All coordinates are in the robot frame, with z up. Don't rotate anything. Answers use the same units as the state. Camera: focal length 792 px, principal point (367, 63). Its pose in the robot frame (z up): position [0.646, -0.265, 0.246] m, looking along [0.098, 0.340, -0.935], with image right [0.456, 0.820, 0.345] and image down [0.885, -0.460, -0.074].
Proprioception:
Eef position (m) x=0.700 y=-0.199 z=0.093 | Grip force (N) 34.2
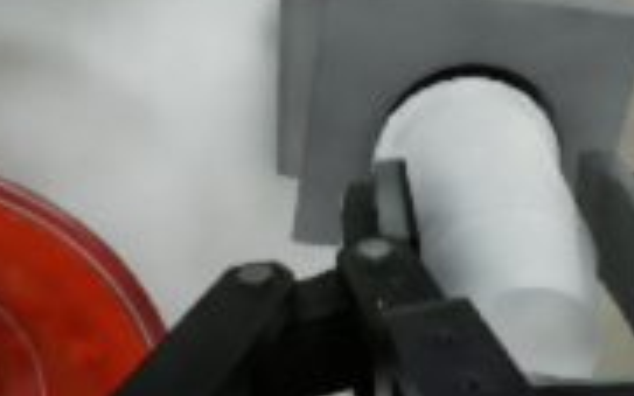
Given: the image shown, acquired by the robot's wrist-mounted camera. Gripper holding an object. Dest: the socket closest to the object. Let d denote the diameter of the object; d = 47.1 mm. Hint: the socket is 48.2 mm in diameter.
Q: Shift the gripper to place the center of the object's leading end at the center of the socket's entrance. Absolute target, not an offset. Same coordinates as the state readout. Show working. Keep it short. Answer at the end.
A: Now at x=0.700 y=-0.199 z=0.093
Move by x=-0.001 y=0.003 z=-0.001
x: 0.700 - 0.001 = 0.699
y: -0.199 + 0.003 = -0.196
z: 0.093 - 0.001 = 0.092
=> x=0.699 y=-0.196 z=0.092
